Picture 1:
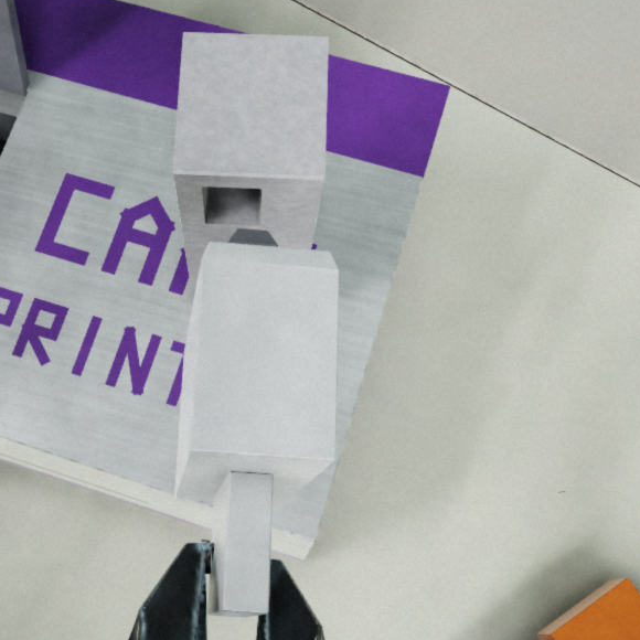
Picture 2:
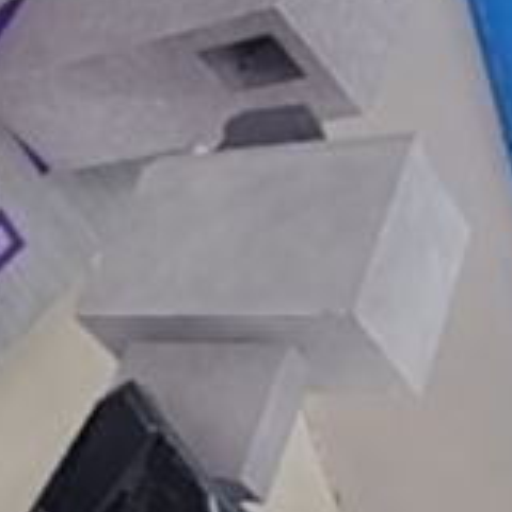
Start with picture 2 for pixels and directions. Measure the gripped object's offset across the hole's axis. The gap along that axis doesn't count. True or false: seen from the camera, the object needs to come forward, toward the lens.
False
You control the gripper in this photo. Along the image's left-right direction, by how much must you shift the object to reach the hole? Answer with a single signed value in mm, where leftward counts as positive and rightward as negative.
+8.0 mm
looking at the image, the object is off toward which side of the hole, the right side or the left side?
the right side
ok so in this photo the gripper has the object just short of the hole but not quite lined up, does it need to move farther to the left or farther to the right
farther to the left
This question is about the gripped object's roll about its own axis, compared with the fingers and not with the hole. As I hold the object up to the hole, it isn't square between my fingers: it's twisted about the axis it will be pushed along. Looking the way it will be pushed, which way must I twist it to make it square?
Counterclockwise
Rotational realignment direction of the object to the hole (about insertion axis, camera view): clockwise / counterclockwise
counterclockwise
